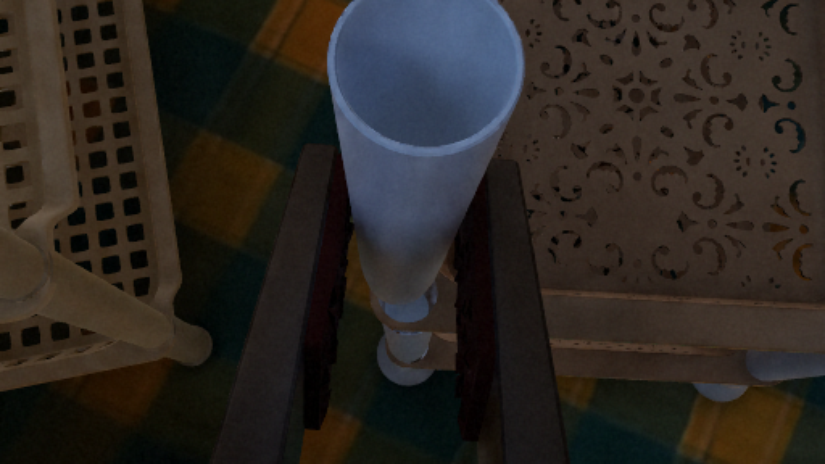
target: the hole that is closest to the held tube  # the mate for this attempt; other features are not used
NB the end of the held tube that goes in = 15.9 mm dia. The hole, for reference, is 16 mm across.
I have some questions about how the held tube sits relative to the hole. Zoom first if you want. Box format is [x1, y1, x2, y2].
[320, 200, 510, 390]
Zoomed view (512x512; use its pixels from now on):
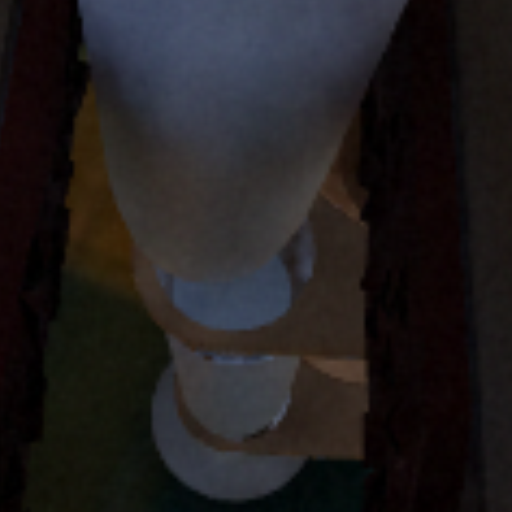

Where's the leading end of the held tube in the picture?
x=209, y=198

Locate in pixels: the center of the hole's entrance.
x=233, y=249

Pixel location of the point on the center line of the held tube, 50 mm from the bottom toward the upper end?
x=226, y=74

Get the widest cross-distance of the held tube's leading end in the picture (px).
175 px

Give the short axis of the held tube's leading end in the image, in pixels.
172 px

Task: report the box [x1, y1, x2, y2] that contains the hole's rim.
[153, 170, 315, 330]

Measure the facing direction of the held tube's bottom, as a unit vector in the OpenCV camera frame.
[-0.04, 0.21, 0.98]

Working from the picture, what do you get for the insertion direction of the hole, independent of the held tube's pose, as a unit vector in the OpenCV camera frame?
[-0.02, 0.23, 0.97]

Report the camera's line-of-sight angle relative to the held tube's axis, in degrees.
9°

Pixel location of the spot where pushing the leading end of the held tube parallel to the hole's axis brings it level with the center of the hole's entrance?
x=208, y=254

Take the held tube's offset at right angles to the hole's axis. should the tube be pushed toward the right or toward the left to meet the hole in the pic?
toward the right

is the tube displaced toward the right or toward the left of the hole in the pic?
toward the left

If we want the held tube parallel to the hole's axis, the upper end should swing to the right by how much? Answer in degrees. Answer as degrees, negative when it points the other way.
-1

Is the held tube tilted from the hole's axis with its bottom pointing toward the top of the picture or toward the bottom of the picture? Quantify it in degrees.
up, 1°
